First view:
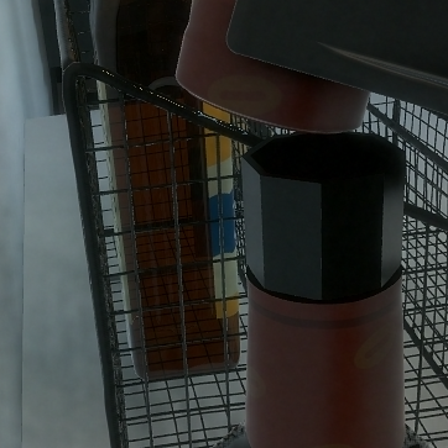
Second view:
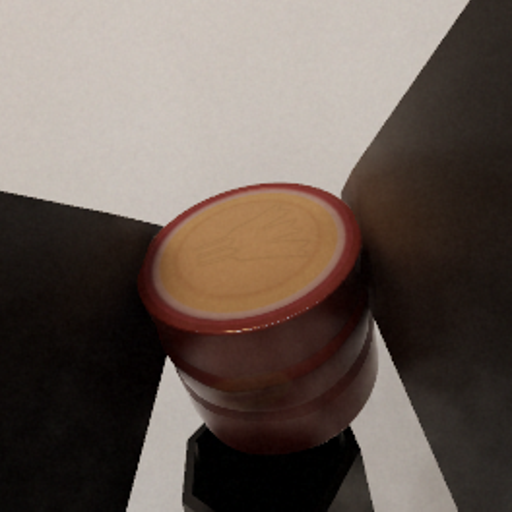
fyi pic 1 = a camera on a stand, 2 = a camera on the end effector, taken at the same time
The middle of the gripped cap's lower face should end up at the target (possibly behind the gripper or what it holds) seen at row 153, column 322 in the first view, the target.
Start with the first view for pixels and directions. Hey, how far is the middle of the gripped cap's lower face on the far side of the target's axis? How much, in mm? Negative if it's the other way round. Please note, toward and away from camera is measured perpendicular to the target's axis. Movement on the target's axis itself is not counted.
2.2

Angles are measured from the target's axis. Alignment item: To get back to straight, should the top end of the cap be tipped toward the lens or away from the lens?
The top end should be tipped 4° toward the lens.

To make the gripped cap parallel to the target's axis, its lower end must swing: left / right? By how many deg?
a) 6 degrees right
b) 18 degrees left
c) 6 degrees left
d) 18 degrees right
d

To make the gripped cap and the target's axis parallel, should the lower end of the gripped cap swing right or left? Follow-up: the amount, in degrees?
Right, 18 degrees
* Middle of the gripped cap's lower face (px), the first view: (265, 106)
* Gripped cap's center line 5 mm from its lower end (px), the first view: (273, 77)
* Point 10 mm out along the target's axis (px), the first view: (321, 95)
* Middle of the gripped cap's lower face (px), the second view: (280, 355)
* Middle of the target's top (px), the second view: (267, 443)
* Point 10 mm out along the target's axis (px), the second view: (252, 383)
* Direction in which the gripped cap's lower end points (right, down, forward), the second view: [0.23, 0.87, 0.43]
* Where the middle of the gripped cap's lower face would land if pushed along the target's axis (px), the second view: (290, 397)
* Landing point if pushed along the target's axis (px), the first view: (267, 151)
